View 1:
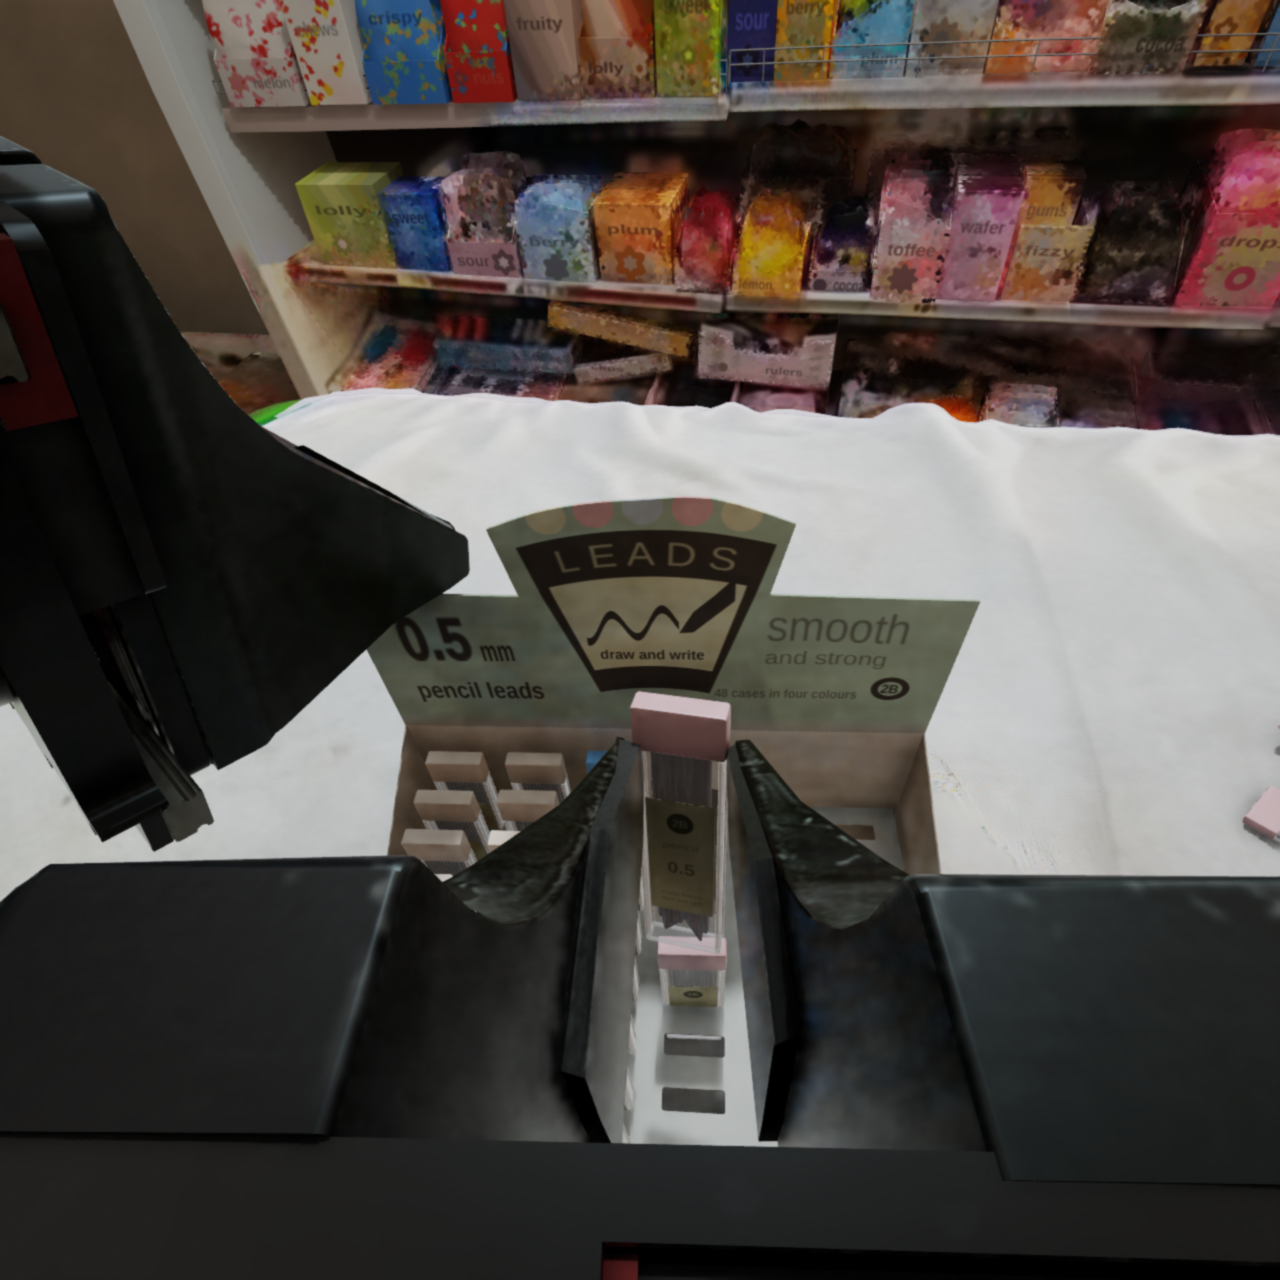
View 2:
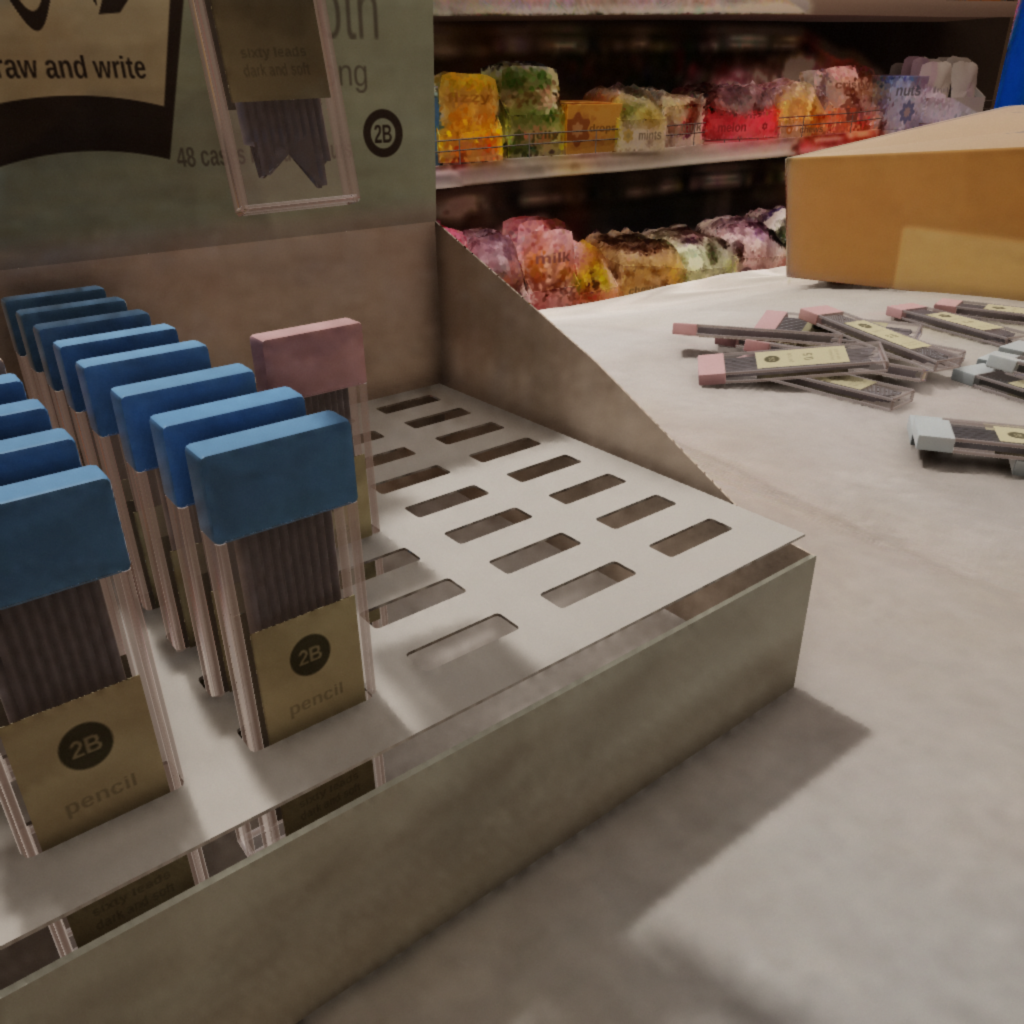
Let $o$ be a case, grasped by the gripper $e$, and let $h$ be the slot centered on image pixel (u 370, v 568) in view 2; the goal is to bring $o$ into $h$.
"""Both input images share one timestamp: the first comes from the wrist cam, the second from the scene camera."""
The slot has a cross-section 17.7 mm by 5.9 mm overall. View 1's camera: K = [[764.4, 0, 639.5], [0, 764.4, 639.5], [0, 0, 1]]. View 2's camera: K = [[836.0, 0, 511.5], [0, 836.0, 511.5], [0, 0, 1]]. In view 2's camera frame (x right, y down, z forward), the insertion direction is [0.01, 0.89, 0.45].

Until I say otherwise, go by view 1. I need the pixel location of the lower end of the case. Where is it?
[684, 938]

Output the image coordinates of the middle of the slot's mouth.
[694, 1045]

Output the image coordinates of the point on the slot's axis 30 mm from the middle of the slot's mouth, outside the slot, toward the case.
[693, 1011]

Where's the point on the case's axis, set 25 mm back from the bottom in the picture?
[683, 871]

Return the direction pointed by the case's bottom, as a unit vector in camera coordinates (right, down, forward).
[0.04, 0.81, 0.58]

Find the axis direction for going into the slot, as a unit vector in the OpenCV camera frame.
[0.06, 0.68, 0.73]

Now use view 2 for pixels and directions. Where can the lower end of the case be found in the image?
[299, 209]

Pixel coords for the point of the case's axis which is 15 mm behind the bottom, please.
[277, 99]

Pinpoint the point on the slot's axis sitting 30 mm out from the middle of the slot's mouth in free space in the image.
[354, 406]

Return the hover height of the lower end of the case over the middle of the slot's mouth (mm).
59.4 mm

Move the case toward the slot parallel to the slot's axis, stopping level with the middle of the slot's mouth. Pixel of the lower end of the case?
[340, 555]

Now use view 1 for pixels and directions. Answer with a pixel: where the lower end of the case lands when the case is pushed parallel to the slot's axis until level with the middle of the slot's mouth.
[688, 1017]

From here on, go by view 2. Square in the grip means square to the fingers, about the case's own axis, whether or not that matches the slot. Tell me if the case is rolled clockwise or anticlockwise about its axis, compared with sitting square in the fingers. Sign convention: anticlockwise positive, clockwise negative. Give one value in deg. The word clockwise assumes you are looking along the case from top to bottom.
-12

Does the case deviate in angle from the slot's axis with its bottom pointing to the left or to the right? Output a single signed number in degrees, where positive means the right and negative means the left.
5

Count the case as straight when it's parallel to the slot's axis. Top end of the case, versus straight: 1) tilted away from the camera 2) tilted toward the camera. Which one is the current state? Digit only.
1

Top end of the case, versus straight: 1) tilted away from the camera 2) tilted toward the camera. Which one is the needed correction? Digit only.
2

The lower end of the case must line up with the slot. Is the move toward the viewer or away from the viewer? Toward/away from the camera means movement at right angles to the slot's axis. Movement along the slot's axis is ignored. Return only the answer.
toward

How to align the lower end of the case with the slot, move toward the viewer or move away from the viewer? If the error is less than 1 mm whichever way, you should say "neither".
toward

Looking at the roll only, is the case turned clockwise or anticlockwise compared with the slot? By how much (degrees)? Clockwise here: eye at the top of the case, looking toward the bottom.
clockwise, 10°

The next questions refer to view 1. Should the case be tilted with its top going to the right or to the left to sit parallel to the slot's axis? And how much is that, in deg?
left, 1°

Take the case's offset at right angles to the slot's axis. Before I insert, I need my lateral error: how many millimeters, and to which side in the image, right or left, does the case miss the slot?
1.5 mm, left
